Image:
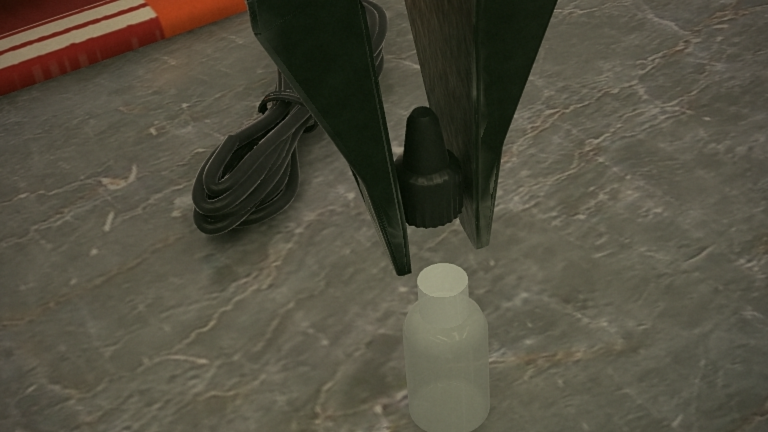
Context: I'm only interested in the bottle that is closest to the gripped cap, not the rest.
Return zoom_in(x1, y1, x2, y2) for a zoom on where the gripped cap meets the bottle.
zoom_in(270, 110, 580, 420)
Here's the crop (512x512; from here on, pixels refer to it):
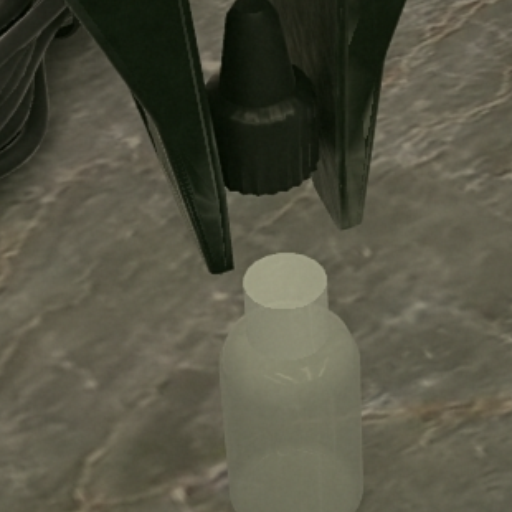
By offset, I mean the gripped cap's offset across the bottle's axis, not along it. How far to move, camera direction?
0.6 mm away from the camera.
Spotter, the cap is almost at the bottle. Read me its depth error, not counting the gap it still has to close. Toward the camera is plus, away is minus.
+0.6 mm
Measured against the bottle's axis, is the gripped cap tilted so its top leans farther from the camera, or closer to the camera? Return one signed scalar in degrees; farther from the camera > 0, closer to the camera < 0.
1
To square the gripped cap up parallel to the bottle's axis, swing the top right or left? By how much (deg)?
right, 1°
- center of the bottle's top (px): (284, 280)
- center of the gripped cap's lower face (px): (262, 159)
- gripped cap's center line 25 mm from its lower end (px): (251, 6)
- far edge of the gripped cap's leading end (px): (260, 124)
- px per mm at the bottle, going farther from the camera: 4.9
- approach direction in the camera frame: [0.07, 0.76, 0.64]
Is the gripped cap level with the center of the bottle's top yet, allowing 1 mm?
no
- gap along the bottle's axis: 22.5 mm
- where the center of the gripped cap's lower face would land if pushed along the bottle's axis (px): (270, 284)
